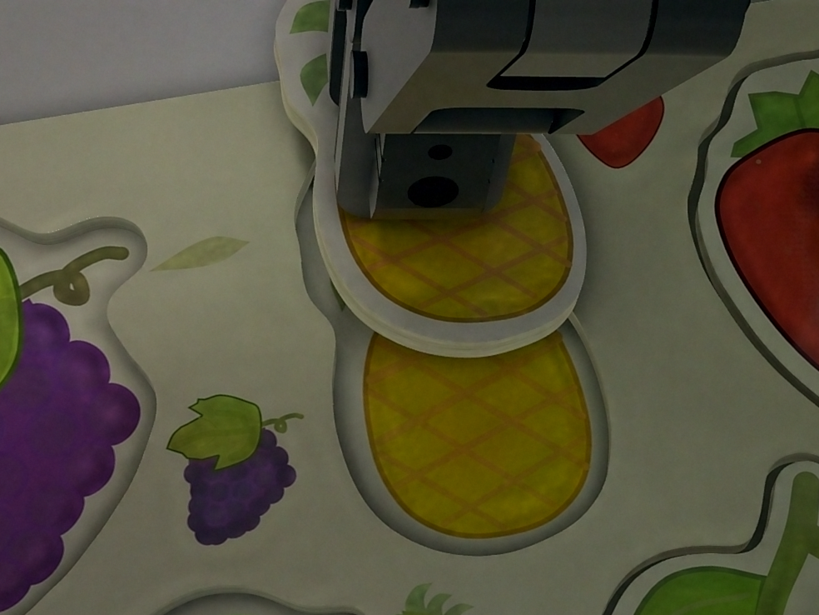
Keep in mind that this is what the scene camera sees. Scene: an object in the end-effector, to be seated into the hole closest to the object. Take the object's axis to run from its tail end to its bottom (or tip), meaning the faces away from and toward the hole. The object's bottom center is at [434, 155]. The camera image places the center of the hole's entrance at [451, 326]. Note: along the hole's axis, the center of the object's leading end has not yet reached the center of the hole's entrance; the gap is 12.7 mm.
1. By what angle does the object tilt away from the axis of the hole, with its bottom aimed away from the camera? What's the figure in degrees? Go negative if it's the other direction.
-8
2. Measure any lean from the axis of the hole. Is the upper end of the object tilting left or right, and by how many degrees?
Right, 7 degrees
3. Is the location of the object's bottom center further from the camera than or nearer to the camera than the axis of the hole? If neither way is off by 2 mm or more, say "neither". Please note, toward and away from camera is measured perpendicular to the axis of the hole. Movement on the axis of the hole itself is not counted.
further
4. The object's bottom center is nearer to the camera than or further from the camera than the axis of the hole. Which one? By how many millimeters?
20.4 mm further
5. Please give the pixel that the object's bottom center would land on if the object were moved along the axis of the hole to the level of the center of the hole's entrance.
[433, 201]
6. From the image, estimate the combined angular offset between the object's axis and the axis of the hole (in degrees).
11
